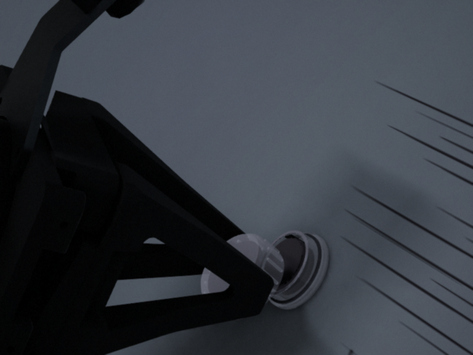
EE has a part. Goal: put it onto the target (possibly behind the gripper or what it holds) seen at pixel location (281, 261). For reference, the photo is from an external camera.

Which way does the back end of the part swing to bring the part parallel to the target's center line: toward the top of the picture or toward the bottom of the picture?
Down
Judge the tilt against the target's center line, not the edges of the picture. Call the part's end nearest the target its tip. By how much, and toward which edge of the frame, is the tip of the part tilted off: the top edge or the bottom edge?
9° toward the bottom edge
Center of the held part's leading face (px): x=251, y=284
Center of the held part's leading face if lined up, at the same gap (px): x=274, y=257
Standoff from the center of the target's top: 3.7 mm
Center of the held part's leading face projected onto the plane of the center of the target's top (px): x=259, y=288
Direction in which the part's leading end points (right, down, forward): [0.64, 0.58, 0.50]
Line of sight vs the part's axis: 57 degrees
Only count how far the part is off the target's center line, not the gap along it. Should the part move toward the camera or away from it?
toward
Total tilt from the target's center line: 9 degrees
